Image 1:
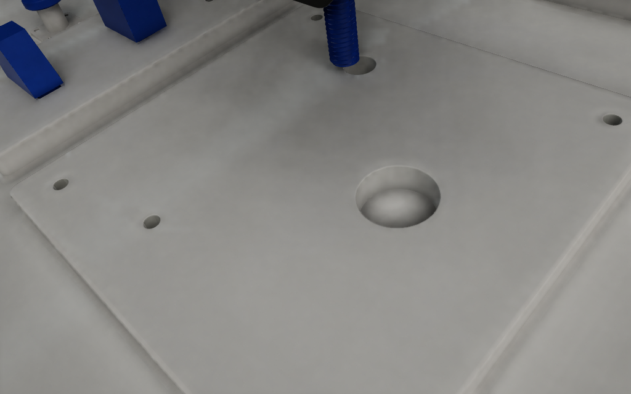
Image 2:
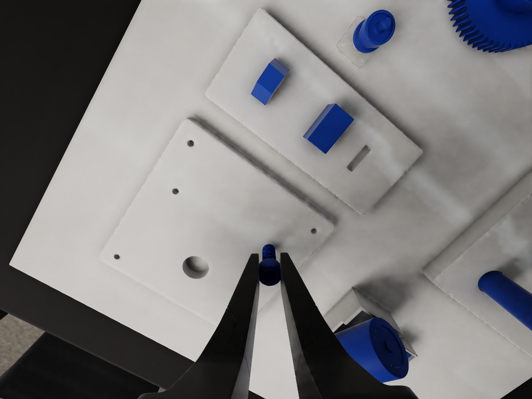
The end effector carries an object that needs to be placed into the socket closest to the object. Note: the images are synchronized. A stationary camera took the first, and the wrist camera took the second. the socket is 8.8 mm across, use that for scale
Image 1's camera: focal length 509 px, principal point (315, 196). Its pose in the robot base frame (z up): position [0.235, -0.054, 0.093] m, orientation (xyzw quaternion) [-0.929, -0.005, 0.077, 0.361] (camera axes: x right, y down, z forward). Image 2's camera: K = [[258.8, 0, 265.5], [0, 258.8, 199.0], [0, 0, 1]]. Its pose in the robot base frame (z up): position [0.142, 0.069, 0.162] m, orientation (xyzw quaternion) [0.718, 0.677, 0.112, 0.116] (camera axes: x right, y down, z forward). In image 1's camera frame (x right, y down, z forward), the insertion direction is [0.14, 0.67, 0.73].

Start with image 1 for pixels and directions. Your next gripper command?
Shift the object 4 mm right. Then guide it straight in.
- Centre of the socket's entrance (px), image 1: (359, 64)
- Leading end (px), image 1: (344, 59)
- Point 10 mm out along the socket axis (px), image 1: (356, 31)
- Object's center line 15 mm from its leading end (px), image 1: (339, 6)
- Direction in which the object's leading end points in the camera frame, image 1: [0.13, 0.68, 0.72]
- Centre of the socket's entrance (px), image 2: (269, 252)
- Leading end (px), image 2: (268, 249)
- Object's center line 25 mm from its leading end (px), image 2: (269, 272)
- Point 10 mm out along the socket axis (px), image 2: (269, 261)
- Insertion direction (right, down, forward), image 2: [0.00, -0.32, 0.95]
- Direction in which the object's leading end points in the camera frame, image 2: [-0.01, -0.32, 0.95]
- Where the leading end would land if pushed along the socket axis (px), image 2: (268, 247)
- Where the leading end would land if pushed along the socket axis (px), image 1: (345, 66)
